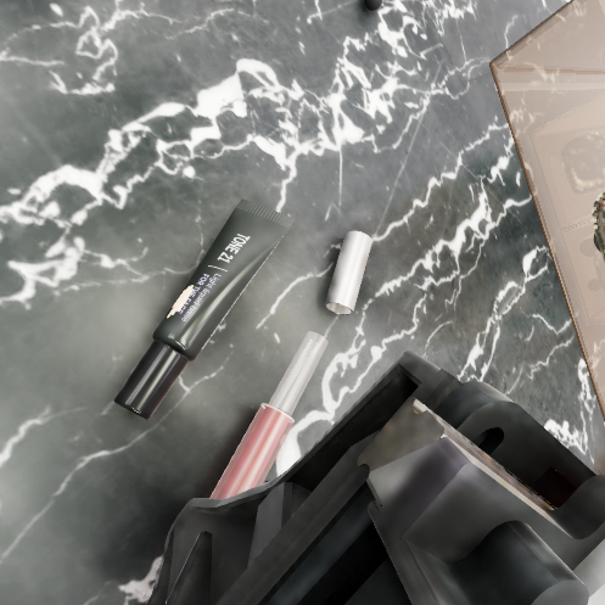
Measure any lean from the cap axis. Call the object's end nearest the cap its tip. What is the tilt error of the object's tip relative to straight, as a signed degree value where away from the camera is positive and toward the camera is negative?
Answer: +6.3°
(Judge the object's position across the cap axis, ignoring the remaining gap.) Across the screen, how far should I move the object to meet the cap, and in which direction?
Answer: 5 mm to the right
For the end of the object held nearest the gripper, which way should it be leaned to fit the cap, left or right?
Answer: right
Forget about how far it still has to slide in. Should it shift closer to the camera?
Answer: No
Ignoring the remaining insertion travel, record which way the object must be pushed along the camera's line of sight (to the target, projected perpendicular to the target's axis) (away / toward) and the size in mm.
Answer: Away, 6 mm
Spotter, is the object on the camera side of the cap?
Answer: Yes
